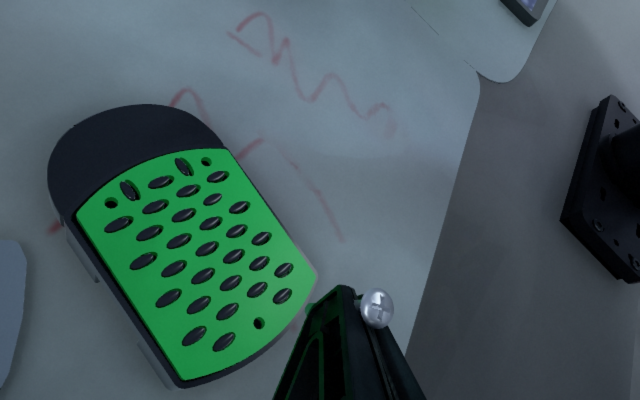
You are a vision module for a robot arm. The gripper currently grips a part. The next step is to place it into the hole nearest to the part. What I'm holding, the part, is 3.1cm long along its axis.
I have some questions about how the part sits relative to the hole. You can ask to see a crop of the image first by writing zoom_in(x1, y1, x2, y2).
zoom_in(170, 210, 340, 380)
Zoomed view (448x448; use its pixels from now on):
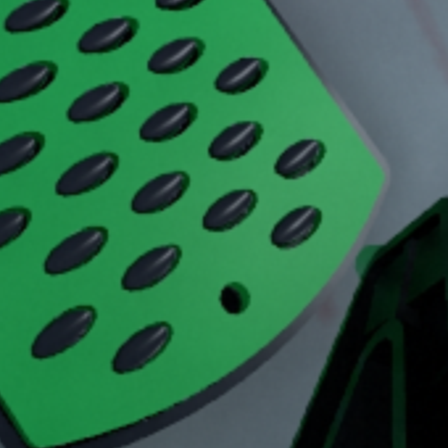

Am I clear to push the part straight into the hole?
Not yet. Swing the part's back end 9° up in the image and 4° away from the camera, pivoting on its leading end. Move the part 3.1 mm up in the image and 4.0 mm away from the camera. Then push it straight in.

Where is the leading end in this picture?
(372, 264)

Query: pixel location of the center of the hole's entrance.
(235, 298)

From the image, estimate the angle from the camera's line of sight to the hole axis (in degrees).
21°

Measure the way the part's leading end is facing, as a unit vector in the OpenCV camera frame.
[-0.46, 0.24, 0.85]

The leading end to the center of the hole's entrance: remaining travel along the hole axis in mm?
46.9 mm

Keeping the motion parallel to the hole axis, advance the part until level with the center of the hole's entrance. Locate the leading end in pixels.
(217, 332)
